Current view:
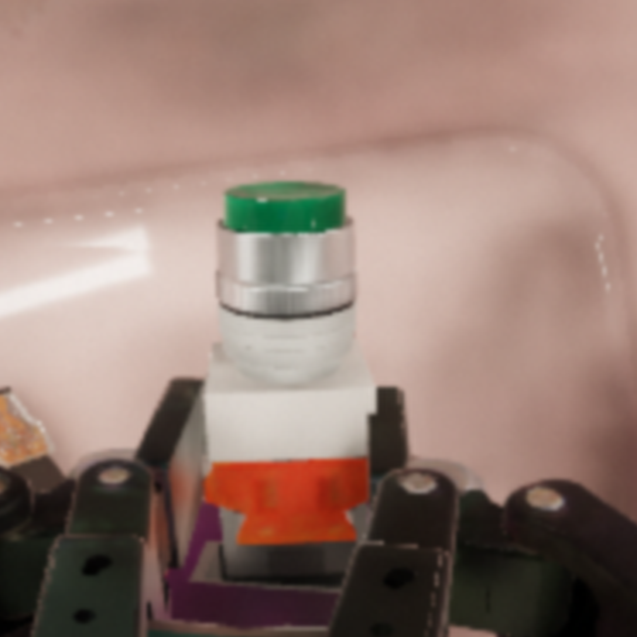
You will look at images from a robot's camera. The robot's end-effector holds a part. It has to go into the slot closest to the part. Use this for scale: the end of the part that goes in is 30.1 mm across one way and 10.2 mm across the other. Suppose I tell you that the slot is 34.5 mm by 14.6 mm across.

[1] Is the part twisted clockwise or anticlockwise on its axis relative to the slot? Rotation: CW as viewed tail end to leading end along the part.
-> anticlockwise
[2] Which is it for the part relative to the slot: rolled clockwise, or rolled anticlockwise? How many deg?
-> 10.2° anticlockwise
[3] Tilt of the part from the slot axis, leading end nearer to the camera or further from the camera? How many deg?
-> 1.3° further
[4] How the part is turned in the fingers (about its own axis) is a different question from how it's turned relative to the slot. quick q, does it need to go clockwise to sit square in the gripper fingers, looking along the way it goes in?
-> yes
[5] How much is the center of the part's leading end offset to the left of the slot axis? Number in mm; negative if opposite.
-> -1.6
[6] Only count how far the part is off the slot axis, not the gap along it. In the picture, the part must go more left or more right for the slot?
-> More left
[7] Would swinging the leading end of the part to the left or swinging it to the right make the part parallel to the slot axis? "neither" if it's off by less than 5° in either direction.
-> neither
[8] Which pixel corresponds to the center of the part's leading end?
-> (295, 562)
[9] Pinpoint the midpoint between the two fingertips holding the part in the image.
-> (291, 432)
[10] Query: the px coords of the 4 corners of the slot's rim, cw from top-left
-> (218, 544), (369, 552), (366, 589), (203, 579)
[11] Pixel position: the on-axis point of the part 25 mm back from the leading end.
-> (291, 464)
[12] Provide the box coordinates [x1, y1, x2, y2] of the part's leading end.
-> [225, 546, 367, 577]
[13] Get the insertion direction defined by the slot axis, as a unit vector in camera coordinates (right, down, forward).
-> [0.00, 0.99, 0.10]
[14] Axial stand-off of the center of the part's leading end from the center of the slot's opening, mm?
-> 1.1 mm
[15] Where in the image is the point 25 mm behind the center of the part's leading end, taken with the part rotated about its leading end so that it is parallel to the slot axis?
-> (292, 463)
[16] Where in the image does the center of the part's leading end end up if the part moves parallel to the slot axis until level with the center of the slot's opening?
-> (295, 566)
